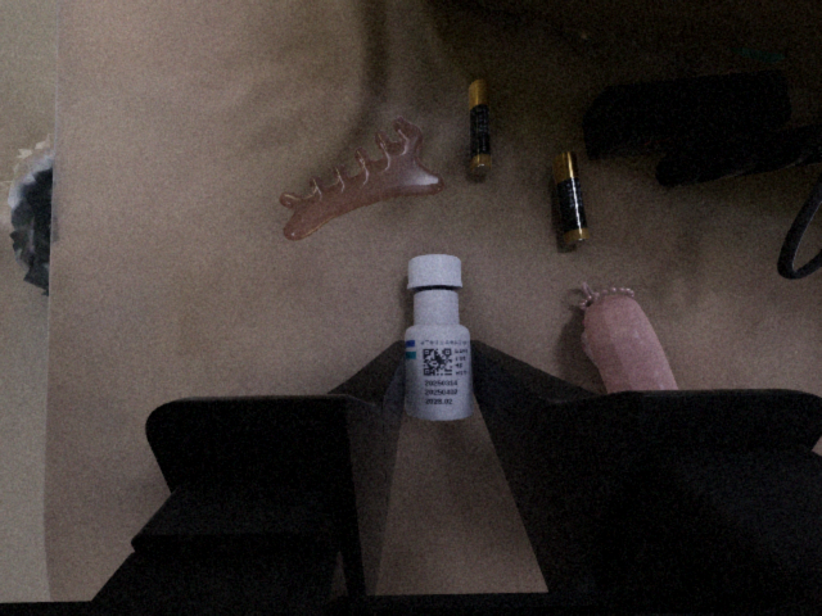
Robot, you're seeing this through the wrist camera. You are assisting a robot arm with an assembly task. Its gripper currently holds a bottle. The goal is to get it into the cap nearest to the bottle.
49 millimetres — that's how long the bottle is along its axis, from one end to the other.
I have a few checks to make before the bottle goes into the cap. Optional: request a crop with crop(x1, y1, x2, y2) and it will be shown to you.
crop(350, 250, 540, 440)
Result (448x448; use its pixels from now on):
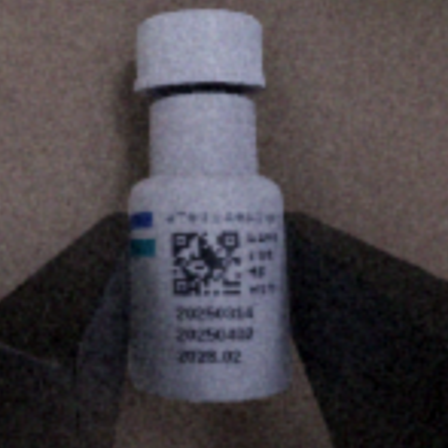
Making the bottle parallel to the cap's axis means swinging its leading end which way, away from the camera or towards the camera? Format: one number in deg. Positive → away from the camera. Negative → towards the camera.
-9
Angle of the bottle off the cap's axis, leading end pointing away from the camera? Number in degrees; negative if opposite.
9
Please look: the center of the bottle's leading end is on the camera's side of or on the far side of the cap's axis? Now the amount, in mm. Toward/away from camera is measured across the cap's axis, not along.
Hard to tell from this view: somewhere between 13 mm to the camera's side and 5 mm to the far side. A closer look or another angle would help.
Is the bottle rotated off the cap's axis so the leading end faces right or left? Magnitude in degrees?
left, 1°
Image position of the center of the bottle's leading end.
[201, 107]
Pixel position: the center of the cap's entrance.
[199, 91]
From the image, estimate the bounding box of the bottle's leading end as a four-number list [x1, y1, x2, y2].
[150, 92, 253, 120]
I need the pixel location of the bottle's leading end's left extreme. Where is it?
[150, 109]
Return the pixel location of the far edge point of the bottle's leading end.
[201, 119]
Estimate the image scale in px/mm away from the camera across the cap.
0.7
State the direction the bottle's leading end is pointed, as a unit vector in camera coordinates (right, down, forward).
[-0.01, -0.98, 0.22]
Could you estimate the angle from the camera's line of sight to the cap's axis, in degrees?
82°
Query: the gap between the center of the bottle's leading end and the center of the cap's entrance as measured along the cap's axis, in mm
4 mm
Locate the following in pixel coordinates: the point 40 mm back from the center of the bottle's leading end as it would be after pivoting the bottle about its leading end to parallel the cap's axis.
[205, 327]
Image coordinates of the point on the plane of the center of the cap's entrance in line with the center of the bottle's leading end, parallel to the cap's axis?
[201, 88]
